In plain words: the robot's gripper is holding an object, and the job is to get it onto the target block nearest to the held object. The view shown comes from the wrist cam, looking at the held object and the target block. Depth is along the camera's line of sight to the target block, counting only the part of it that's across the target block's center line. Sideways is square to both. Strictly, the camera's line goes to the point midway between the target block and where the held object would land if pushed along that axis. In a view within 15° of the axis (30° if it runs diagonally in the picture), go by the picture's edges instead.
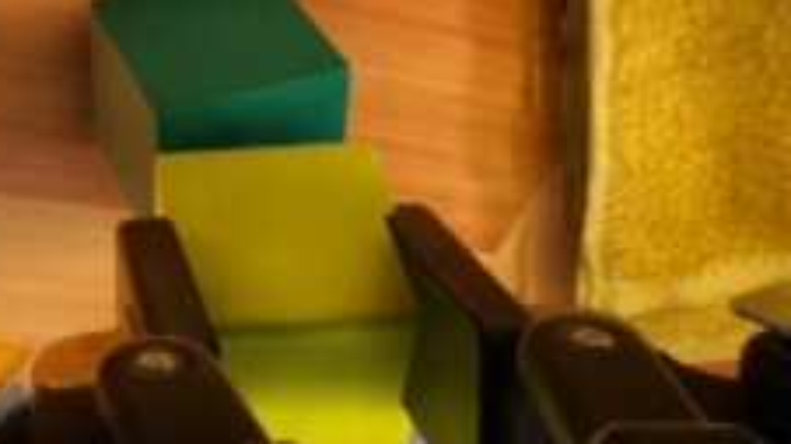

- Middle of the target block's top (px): (254, 169)
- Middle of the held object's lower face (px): (257, 221)
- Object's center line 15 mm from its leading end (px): (277, 307)
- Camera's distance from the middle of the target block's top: 18.7 cm
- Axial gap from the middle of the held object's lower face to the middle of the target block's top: 6 mm
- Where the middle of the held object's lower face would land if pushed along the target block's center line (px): (239, 191)

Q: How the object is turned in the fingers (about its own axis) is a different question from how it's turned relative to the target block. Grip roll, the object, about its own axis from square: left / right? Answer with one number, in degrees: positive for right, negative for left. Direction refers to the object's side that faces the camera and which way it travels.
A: -1.8

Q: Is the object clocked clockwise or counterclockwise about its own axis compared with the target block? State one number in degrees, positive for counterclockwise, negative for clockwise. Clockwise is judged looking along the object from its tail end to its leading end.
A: -0.4
